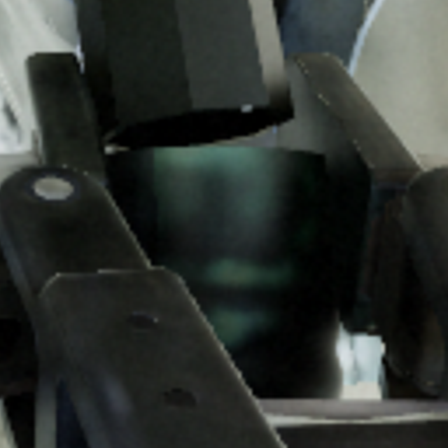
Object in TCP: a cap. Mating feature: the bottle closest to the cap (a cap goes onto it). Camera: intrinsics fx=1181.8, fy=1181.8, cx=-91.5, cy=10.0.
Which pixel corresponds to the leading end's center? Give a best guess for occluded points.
(199, 160)
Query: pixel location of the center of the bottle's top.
(192, 131)
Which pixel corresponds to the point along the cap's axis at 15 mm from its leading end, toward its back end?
(205, 281)
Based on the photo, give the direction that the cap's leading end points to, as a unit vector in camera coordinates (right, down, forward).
[0.01, -0.97, 0.24]
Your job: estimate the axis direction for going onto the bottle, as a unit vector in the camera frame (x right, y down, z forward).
[-0.08, -0.94, 0.32]
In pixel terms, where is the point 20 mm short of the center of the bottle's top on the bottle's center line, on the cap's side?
(218, 288)
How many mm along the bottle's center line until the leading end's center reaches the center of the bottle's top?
4 mm
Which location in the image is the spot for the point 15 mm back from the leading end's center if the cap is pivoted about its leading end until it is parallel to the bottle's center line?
(219, 280)
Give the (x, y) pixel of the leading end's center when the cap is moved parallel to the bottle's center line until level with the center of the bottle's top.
(194, 130)
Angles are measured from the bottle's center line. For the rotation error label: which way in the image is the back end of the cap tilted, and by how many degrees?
Left, 7°
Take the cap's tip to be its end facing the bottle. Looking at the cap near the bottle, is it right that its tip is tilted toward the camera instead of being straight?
Yes
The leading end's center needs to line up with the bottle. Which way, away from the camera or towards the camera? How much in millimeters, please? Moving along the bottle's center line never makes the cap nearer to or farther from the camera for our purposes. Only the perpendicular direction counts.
Can't tell exactly from this view: somewhere between 2 mm towards and 8 mm away. I'd look again from closer, or from another side.
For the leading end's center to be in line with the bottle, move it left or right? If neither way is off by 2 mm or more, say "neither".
neither
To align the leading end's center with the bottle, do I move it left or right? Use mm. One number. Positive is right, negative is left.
0
